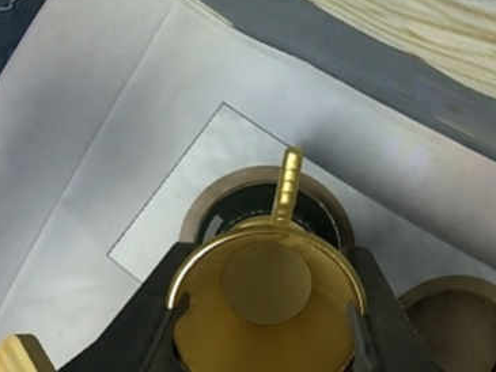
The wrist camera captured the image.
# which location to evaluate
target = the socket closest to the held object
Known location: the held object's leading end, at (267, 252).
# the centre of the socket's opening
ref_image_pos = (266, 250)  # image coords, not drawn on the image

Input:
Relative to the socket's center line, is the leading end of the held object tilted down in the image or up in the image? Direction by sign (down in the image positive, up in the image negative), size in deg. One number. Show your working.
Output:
Leading end at (267, 252)
50 mm back along its center line: (266, 276)
If it were straight, that would be at (268, 261)
The difference has a component of 14.7 px down in the image
At about 3.99 px/mm, that's 14.7 / 3.99 = 3.7 mm
Its rear end leans asin(3.7 / 50) = 4° that way, so its leading end points up in the image
Answer: -4
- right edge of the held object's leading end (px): (340, 250)
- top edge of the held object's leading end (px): (267, 182)
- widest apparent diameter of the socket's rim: 147 px
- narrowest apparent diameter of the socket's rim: 139 px
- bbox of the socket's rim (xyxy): [193, 179, 340, 320]
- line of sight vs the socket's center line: 2°
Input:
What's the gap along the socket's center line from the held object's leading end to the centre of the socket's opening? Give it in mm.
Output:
Hard to tell when looking along the axis: probably 1 to 22 mm. A look from the side would settle it.
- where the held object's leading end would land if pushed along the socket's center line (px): (267, 251)
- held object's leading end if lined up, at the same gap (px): (266, 251)
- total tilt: 4°
